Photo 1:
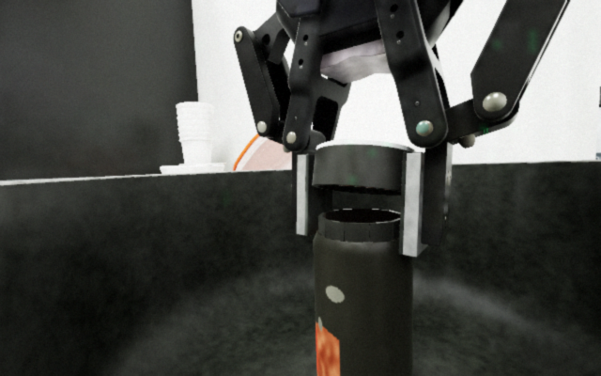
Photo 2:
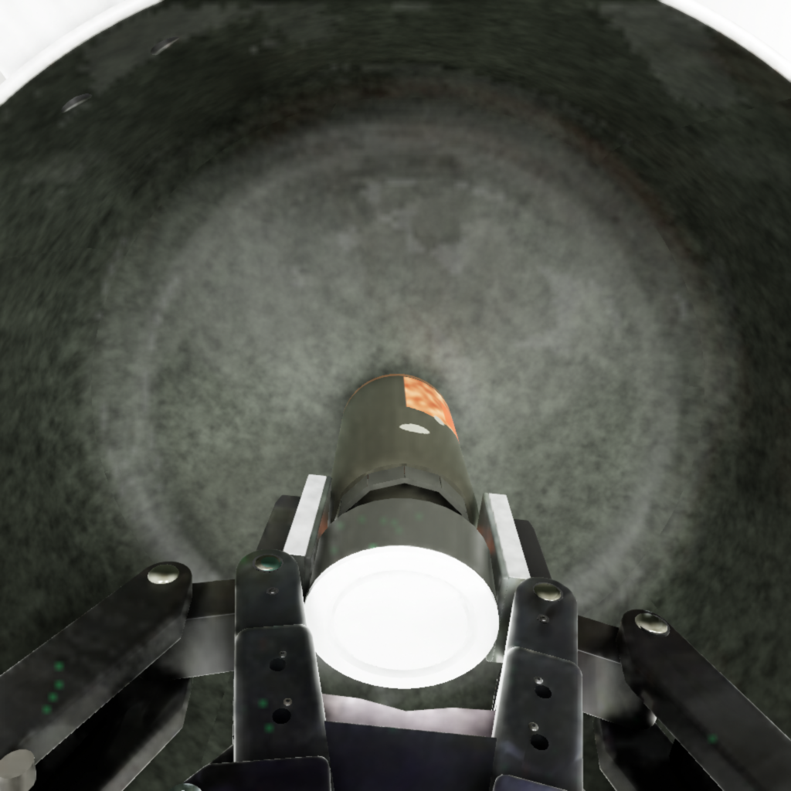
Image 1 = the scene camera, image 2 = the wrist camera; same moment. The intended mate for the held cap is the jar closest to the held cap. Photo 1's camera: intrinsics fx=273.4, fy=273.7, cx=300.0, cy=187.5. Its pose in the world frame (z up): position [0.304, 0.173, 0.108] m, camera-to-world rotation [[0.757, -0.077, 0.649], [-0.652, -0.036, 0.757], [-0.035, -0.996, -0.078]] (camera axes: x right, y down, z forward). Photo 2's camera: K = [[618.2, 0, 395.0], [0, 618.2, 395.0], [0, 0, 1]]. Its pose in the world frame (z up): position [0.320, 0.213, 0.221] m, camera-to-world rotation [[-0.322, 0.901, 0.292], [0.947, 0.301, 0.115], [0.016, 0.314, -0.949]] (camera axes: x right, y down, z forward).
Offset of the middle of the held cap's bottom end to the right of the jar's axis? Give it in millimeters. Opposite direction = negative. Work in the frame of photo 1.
0
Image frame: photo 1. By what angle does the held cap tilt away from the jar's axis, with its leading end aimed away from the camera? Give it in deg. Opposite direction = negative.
-9
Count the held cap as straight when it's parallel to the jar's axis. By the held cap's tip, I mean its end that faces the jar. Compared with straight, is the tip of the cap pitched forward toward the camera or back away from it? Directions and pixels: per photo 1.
The tip is pitched forward toward the camera.
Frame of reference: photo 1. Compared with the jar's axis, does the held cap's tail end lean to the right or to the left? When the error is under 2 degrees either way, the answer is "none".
right
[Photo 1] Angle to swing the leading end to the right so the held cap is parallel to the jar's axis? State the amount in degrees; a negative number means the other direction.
6
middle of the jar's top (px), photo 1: (360, 214)
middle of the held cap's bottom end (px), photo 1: (360, 190)
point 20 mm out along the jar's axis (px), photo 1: (359, 167)
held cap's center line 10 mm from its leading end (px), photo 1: (363, 167)
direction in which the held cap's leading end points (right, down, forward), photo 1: [-0.10, 0.99, -0.06]
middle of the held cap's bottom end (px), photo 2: (402, 567)
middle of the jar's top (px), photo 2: (402, 543)
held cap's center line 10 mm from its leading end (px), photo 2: (401, 601)
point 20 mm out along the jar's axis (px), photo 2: (404, 592)
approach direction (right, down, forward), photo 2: [-0.02, -0.31, 0.95]
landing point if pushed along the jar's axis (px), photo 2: (401, 543)
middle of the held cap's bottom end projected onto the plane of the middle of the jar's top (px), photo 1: (361, 214)
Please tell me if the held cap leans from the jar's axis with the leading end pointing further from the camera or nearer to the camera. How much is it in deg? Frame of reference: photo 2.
11 degrees nearer
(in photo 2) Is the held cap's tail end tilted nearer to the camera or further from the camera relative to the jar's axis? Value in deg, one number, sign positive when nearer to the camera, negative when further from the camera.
-11
